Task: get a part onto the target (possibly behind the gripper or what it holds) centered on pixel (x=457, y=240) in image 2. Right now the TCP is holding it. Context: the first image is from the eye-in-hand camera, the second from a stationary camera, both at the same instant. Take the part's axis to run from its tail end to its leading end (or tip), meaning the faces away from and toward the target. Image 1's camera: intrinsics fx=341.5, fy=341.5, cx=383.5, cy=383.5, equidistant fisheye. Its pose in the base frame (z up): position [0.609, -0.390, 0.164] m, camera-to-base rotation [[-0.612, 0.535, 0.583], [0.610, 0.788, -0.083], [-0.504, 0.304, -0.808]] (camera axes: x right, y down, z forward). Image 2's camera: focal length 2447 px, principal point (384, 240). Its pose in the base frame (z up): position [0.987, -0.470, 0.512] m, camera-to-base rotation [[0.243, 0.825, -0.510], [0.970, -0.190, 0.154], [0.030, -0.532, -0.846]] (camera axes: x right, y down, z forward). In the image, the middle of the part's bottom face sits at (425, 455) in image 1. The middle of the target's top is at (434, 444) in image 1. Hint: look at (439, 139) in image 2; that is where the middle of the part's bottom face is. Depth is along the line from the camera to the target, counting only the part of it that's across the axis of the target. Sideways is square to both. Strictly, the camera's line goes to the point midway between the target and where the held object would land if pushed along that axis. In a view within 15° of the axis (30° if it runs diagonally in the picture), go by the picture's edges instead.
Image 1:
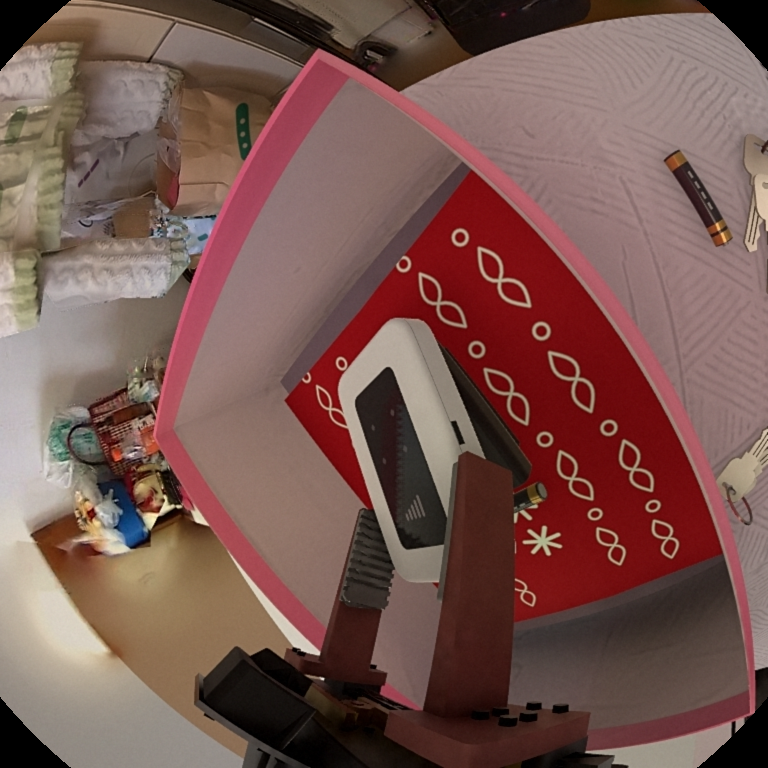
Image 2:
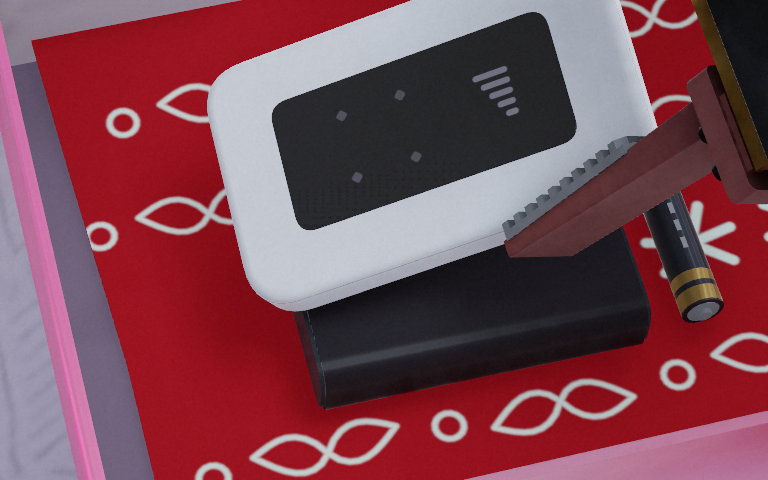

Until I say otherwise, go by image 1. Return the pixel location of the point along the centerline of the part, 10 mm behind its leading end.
(406, 460)
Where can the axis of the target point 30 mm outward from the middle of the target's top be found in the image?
(405, 476)
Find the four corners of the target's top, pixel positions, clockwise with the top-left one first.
(352, 405), (420, 345), (525, 484), (443, 521)
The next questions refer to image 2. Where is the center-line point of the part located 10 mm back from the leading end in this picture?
(426, 126)
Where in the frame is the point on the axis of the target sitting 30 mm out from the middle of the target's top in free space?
(464, 168)
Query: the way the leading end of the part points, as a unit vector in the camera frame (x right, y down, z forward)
[0.31, 0.24, 0.92]
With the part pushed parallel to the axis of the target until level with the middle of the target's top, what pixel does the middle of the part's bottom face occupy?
(433, 201)
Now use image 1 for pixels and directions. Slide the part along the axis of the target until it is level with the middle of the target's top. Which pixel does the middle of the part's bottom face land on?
(448, 428)
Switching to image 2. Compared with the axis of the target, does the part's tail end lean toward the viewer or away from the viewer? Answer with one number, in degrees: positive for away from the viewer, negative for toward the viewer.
-19
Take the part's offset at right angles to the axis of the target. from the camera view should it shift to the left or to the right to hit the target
to the right
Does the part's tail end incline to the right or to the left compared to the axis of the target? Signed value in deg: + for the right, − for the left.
-18
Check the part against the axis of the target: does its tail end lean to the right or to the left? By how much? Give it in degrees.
left, 18 degrees
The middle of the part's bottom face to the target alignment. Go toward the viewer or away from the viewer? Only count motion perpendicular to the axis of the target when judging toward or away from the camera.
toward
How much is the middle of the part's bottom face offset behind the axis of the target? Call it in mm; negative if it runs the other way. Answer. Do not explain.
10
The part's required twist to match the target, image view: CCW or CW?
CCW
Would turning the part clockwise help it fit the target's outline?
No.
